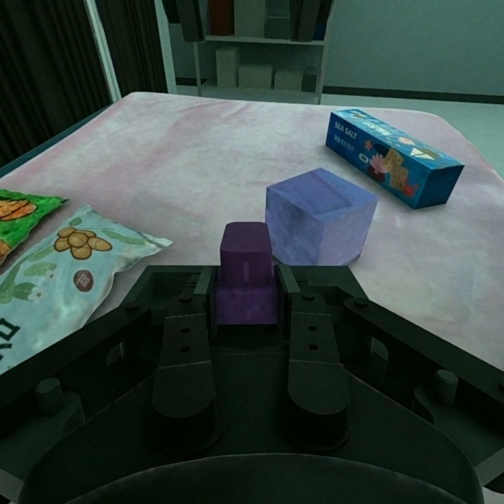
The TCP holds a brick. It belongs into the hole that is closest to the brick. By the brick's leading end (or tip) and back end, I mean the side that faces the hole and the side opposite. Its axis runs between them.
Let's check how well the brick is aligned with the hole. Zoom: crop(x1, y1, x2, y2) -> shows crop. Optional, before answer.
crop(150, 190, 310, 350)
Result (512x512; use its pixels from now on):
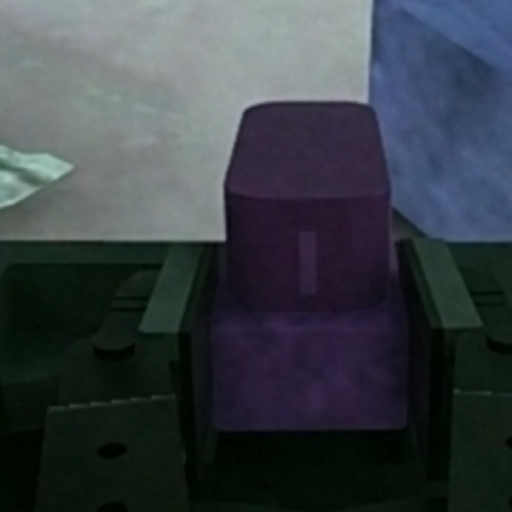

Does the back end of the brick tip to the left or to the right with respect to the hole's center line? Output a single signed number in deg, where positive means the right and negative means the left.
-0.3

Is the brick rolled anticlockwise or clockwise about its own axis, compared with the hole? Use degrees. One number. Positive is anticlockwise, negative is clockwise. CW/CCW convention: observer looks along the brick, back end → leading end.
+0.7

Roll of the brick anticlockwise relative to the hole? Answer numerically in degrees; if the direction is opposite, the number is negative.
+0.7

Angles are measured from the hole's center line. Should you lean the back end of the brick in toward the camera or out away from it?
toward

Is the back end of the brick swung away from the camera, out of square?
Yes

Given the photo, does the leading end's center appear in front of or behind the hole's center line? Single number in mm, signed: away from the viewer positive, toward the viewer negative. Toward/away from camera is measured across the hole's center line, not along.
-1.8

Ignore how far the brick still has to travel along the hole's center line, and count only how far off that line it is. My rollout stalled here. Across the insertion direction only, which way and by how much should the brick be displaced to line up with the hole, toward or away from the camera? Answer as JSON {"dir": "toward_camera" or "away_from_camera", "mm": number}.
{"dir": "away_from_camera", "mm": 1.8}
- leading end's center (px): (311, 334)
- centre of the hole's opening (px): (309, 347)
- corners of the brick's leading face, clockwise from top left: (241, 265), (382, 264), (407, 430), (211, 431)
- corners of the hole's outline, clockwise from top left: (233, 263), (391, 264), (416, 464), (194, 463)
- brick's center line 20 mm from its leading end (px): (309, 232)
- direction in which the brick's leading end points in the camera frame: [0.01, 0.94, 0.34]
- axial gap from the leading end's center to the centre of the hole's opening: 3.9 mm
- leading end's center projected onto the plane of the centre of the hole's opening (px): (311, 352)
